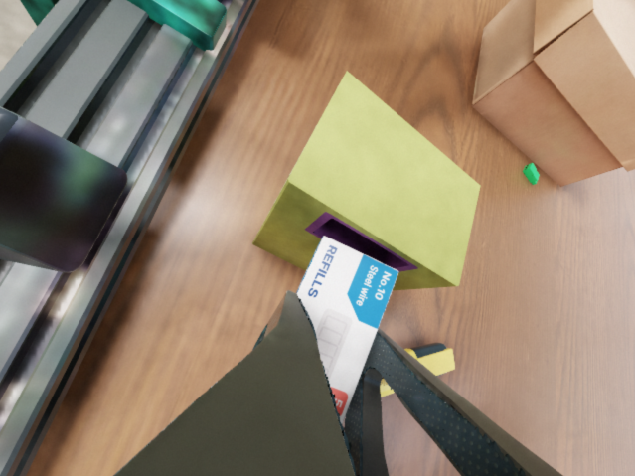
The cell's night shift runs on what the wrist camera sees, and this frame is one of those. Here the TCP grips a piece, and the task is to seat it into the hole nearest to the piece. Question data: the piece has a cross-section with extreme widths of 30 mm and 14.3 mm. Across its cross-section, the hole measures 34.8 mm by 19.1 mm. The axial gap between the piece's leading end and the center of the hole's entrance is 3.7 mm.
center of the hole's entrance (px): (360, 248)
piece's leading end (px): (357, 256)
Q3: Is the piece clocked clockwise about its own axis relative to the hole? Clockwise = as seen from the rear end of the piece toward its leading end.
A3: no
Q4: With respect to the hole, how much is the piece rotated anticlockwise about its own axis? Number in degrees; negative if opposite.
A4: +13
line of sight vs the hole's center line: 67 degrees
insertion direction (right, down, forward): [0.35, -0.88, 0.32]
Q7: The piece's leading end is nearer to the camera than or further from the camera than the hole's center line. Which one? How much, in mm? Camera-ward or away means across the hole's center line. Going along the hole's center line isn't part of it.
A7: 0.3 mm nearer
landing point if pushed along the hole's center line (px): (360, 248)
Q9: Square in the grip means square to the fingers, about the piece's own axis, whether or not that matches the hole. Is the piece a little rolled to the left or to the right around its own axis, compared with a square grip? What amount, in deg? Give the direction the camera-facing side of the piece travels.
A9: 12 degrees left
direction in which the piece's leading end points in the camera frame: [0.39, -0.89, 0.22]
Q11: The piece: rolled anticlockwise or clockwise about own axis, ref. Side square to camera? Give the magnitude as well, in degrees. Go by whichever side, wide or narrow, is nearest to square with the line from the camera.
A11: 11 degrees clockwise
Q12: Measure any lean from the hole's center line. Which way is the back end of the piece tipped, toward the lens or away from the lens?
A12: Away from the lens
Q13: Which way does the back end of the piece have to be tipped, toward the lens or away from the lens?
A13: Toward the lens
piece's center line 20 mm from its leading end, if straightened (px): (338, 306)
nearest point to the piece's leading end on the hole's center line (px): (357, 256)
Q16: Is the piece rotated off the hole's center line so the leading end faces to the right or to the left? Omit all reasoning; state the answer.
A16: right
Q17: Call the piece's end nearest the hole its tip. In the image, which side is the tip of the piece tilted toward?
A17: Right
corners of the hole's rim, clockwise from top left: (312, 232), (332, 217), (410, 265), (380, 271)
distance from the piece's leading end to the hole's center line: 0.3 mm
